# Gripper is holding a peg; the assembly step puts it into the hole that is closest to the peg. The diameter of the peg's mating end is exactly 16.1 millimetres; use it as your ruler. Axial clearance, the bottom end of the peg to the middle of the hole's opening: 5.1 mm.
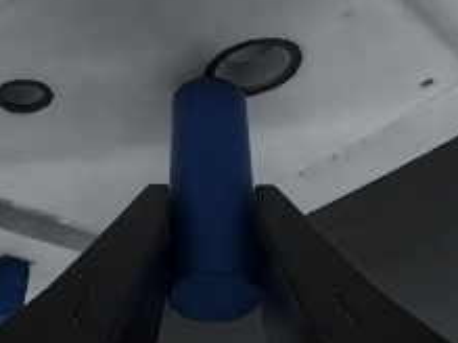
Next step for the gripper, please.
Tilt the peg's back end 8 degrees right and 17 degrees farther from the camera, pivoting on its leading end. Shift the peg 11.1 mm right and 0.9 mm closer to the camera. Then slide it straight in.
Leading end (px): (209, 103)
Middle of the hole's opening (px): (253, 68)
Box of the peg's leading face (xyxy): [171, 74, 246, 129]
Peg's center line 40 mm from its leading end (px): (212, 254)
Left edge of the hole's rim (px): (214, 78)
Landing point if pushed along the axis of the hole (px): (204, 83)
